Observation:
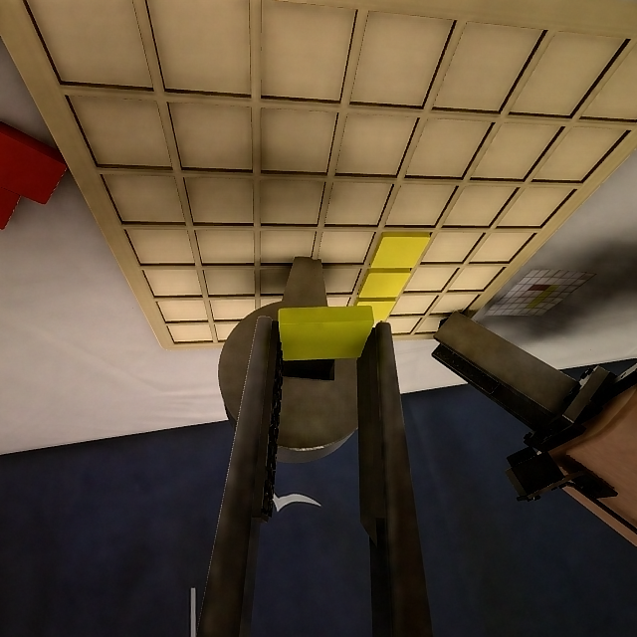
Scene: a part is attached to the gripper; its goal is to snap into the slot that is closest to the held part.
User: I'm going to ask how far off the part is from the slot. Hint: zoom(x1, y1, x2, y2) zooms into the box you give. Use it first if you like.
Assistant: zoom(180, 250, 380, 450)
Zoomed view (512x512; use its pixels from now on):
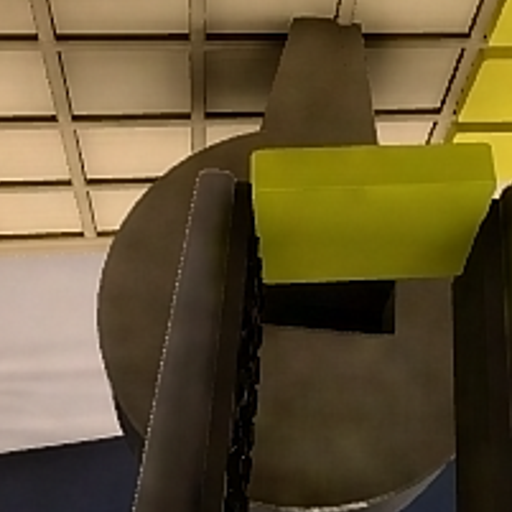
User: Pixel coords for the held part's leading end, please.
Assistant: [361, 262]
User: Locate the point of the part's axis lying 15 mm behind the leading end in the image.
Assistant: [369, 209]
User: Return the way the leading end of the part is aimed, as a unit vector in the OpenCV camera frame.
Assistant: [-0.05, 0.47, 0.88]
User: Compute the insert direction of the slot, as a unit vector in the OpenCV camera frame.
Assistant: [-0.14, 0.50, 0.86]
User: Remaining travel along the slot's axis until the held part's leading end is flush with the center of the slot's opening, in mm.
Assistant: 46.6 mm
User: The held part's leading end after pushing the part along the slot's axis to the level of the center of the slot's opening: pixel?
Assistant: [320, 380]
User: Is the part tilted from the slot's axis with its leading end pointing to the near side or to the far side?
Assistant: far side
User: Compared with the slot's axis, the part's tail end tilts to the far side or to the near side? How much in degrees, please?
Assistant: 3° to the near side
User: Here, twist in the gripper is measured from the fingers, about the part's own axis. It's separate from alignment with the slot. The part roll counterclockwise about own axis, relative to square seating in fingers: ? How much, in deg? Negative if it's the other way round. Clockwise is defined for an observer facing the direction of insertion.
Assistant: 6
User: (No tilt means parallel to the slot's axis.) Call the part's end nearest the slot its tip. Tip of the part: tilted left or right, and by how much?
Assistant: Right by 5°
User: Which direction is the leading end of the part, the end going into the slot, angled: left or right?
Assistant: right
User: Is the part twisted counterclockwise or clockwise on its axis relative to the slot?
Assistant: counterclockwise
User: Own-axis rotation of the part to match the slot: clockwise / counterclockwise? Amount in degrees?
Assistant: 6° clockwise
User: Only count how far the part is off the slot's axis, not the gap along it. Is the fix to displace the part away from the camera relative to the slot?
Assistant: Yes
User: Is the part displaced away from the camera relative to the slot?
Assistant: No
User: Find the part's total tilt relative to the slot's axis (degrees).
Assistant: 6
